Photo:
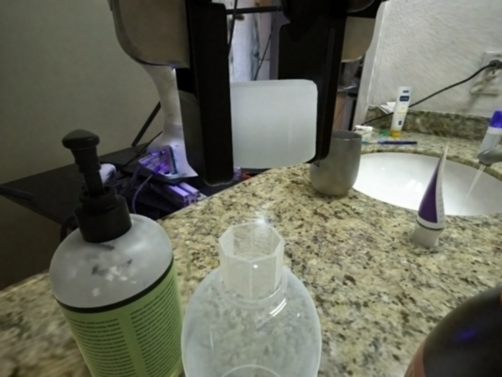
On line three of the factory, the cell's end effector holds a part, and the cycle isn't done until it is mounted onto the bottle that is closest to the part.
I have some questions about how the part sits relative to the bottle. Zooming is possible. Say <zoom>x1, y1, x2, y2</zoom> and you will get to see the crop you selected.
<zoom>110, 10, 410, 310</zoom>
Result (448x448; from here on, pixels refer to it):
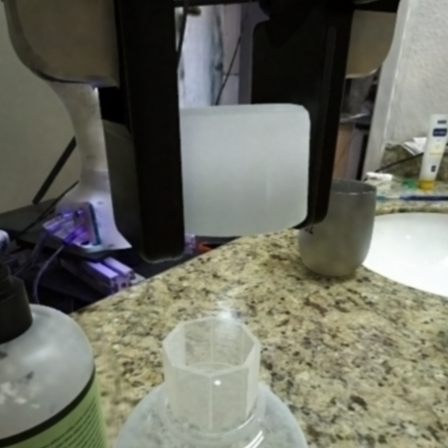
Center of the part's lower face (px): x=229, y=215
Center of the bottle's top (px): x=211, y=342
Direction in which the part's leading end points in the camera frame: [0.04, 0.93, 0.37]
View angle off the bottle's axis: 53 degrees
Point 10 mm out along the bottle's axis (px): x=211, y=307
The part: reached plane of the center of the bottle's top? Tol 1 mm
No
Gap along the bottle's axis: 32.7 mm
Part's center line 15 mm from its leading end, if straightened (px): x=231, y=133
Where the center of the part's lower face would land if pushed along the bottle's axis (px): x=226, y=350
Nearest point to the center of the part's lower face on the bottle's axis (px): x=212, y=210
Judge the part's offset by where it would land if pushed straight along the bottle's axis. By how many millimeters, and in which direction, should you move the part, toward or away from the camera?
2.7 mm away from the camera
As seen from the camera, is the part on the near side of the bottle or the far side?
near
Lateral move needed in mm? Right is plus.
-3.5 mm
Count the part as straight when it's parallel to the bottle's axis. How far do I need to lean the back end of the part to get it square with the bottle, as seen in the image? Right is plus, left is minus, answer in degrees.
2°
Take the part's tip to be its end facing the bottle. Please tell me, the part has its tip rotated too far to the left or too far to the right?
Too far to the right.
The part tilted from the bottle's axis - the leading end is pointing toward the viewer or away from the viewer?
Toward
